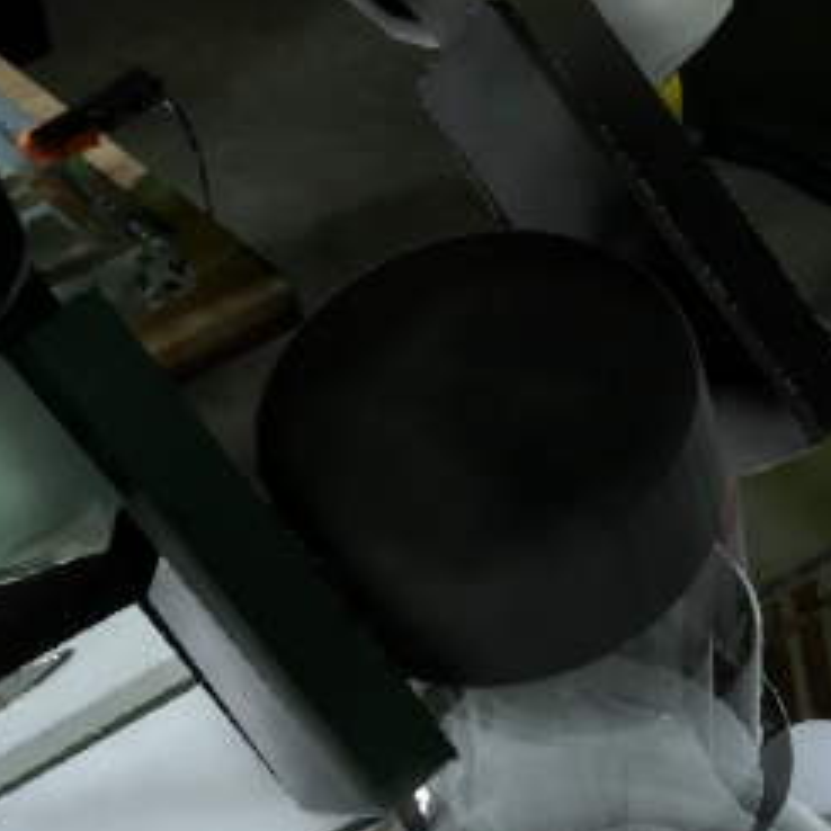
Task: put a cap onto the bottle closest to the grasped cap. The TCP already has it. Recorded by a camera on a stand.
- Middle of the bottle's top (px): (577, 609)
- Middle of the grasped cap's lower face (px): (508, 503)
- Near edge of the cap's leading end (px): (527, 686)
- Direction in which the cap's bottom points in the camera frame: [0.21, 0.69, 0.69]
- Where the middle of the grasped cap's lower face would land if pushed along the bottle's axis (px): (514, 573)
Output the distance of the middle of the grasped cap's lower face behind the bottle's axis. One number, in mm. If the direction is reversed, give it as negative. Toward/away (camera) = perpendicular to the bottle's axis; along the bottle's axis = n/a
4.1
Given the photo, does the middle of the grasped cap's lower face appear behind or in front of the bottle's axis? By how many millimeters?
4.1 mm behind
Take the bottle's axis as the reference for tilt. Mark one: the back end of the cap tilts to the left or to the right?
left
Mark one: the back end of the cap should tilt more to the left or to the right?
right
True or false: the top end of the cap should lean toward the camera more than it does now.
False
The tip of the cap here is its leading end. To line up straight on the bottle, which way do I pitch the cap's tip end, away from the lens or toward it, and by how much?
Toward the lens, 11°
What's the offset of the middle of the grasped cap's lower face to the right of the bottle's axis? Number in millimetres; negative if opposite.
-4.2
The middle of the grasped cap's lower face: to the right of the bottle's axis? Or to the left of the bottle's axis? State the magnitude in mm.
4.2 mm left
